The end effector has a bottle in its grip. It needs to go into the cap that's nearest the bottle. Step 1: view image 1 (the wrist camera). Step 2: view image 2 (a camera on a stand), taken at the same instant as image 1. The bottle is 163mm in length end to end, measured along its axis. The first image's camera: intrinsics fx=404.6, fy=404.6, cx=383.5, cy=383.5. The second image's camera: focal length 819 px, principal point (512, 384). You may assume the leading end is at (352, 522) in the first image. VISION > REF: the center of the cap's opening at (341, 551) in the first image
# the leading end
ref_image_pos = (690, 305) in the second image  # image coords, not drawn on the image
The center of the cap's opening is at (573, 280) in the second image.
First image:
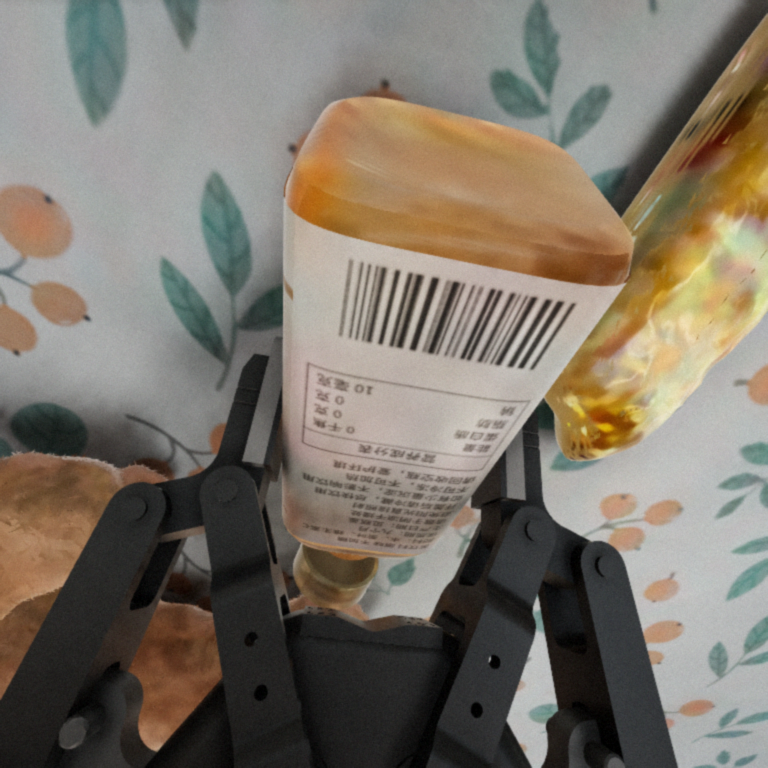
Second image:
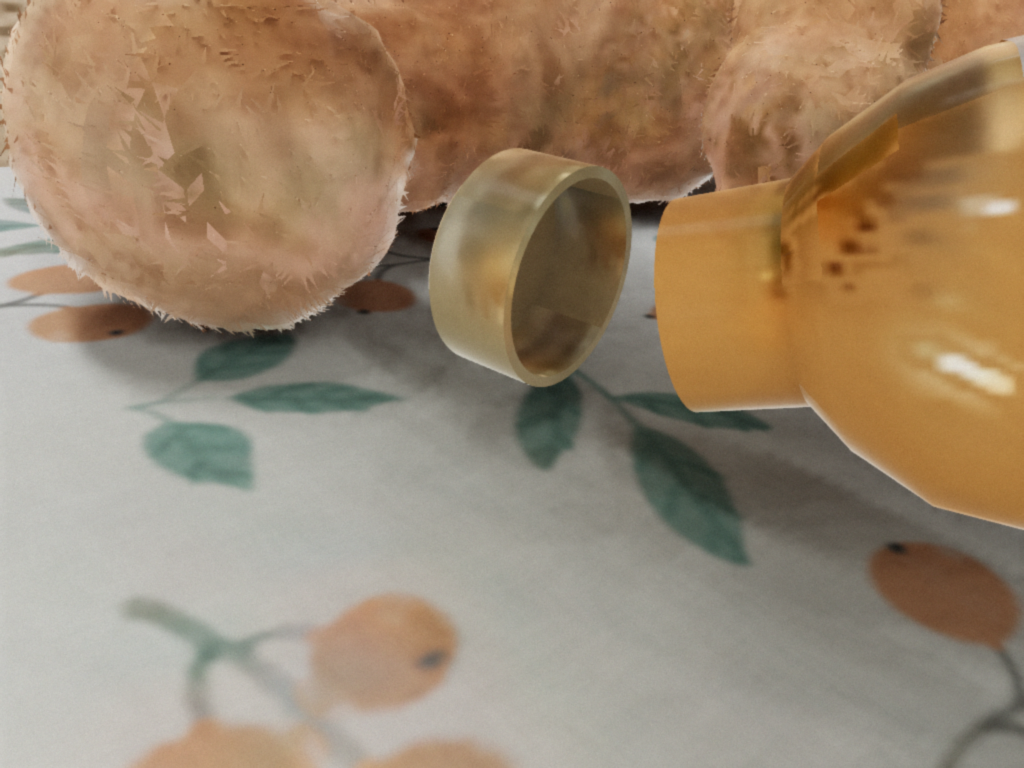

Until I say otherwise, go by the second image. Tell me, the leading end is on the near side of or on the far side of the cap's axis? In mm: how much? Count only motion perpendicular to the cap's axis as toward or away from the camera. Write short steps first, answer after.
The second image: leading end at (690, 305), cap at (573, 280)
The first image: leading end at (352, 522), cap at (341, 551)
Let g be the gap along the axis, d the offset away from the second image's camera, and s the offset downward in the second image
s ≈ -2.0 mm
In the second image it looks 19.7 mm out along the axis: 0.87 g + 0.49 d = 19.7
In the first image it looks -1.7 mm across the axis (right is positive): -1.0 d + 0.06 s = -1.7
Solving: g = 21.8 mm, d = 1.6 mm
So: 1.6 mm to the far side
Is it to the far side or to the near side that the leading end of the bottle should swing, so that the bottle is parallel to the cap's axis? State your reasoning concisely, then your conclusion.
If it were straight, the bottle would be seen about 69° from end-on
It's seen about 73° from end-on
Its tail end leans 73 - 69 = 4° to the far side, so its leading end points to the near side
So: far side
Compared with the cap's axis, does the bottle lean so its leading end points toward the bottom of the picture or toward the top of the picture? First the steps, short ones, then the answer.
Leading end at (690, 305)
30 mm back along its center line: (890, 283)
If it were straight, that would be at (876, 364)
The difference has a component of 82.7 px toward the top of the picture
At about 6.99 px/mm, that's 82.7 / 6.99 = 11.8 mm
Its tail end leans asin(11.8 / 30) = 23° that way, so its leading end points toward the bottom of the picture
So: down
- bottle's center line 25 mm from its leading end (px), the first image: (359, 497)
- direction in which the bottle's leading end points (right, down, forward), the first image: [-0.18, 0.67, 0.72]
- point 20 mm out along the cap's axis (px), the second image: (674, 313)
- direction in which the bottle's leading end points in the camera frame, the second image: [-0.87, 0.06, 0.49]
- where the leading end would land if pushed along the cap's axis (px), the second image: (580, 271)
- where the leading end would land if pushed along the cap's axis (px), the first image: (337, 552)
